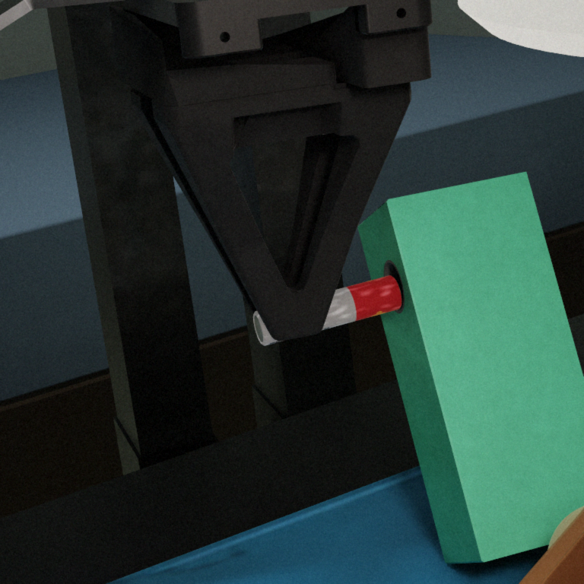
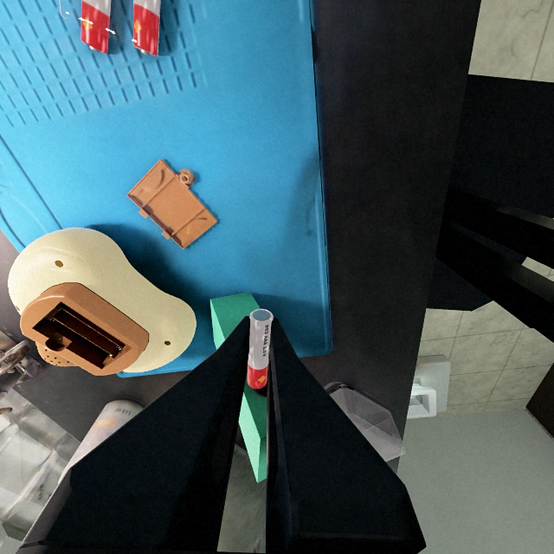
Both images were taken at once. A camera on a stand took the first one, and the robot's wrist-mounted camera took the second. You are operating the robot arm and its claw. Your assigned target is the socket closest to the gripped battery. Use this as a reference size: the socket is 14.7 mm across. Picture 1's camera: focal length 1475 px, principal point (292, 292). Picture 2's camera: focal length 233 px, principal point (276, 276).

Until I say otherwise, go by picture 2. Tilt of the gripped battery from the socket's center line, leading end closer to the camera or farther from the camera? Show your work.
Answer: If it were straight, the gripped battery would be seen about 35° from end-on
It's seen about 38° from end-on
Its rear end leans 38 - 35 = 3° farther from the camera, so its leading end points closer to the camera
=> Closer
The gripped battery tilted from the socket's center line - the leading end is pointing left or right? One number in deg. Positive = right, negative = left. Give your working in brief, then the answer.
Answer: Leading end at (257, 382)
30 mm back along its center line: (259, 339)
If it were straight, that would be at (258, 341)
The difference has a component of 1.0 px right
At about 2.15 px/mm, that's 1.0 / 2.15 = 0.5 mm
Its rear end leans asin(0.5 / 30) = 1° that way, so its leading end points left
=> -1
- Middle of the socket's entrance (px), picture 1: (393, 286)
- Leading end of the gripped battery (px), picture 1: (398, 291)
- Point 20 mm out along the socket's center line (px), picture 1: (331, 300)
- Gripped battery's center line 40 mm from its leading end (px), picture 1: (271, 325)
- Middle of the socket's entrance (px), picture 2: (267, 383)
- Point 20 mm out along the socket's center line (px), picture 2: (269, 357)
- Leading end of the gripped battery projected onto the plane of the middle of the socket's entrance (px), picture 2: (256, 382)
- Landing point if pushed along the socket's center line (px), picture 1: (400, 290)
